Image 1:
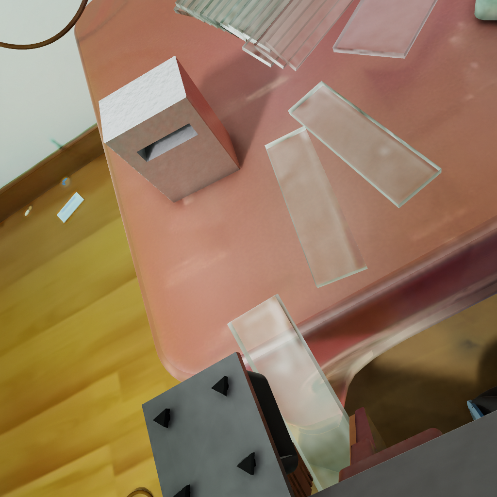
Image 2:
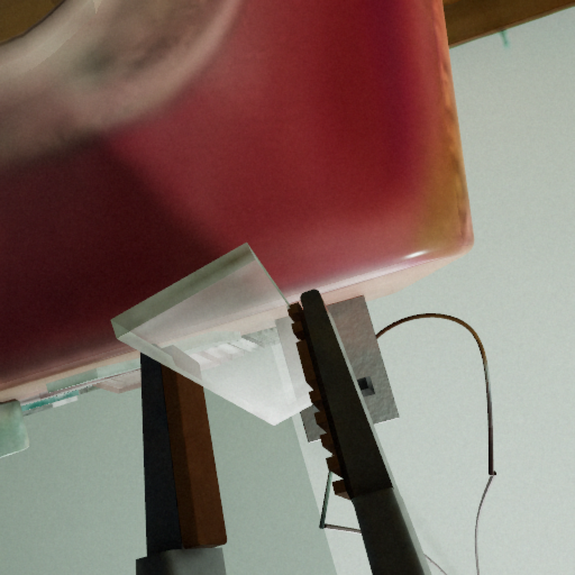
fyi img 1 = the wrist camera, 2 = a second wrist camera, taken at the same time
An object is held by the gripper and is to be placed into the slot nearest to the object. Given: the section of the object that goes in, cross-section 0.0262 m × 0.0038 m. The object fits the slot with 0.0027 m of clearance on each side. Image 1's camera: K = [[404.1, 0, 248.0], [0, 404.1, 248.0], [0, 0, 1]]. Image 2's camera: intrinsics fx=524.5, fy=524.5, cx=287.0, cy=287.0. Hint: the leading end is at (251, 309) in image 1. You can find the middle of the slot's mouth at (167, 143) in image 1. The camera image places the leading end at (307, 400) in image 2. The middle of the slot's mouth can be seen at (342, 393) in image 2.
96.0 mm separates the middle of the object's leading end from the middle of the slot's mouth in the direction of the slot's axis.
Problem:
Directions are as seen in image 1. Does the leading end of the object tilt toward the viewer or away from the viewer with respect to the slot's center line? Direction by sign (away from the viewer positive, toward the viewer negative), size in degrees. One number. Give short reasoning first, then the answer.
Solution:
If it were straight, the object would be seen about 70° from end-on
It's seen about 88° from end-on
Its rear end leans 88 - 70 = 18° away from the viewer, so its leading end points toward the viewer
Answer: -18
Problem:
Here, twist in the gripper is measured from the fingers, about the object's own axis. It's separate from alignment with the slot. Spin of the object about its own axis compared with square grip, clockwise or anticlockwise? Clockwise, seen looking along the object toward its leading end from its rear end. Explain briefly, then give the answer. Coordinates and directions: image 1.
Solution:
Across its leading end, its midline runs from (229, 322) to (276, 294)
Square in the fingers, that would run from (226, 324) to (277, 293)
So it's rolled about 12° anticlockwise
Answer: Anticlockwise
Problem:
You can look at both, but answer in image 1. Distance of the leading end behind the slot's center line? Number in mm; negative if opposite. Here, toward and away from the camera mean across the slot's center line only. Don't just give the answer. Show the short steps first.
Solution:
Leading end at (251, 309), slot at (167, 143)
Gap along the axis ≈ 96.0 mm
Pushed straight in, it lands at (204, 145)
Its miss has a component of 10.7 px away from the viewer
Scale that way ≈ 1.39 px/mm
Offset = 10.7 / 1.39 = 7.7 mm
Answer: 7.7
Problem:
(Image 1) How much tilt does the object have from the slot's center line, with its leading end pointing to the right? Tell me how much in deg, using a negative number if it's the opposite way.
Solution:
-15
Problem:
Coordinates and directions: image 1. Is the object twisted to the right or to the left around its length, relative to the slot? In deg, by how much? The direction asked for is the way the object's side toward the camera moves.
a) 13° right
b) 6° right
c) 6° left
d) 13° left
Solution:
d
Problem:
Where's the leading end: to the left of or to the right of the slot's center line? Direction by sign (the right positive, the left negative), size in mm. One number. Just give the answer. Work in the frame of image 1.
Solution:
18.8
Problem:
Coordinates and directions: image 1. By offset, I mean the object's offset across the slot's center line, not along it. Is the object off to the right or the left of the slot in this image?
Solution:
The right
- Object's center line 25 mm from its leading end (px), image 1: (282, 362)
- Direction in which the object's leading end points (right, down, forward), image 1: [-0.50, -0.85, 0.16]
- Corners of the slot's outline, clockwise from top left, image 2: (309, 392), (370, 375), (375, 394), (314, 411)
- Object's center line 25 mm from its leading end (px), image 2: (286, 383)
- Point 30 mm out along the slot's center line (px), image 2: (347, 401)
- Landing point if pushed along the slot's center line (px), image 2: (305, 374)
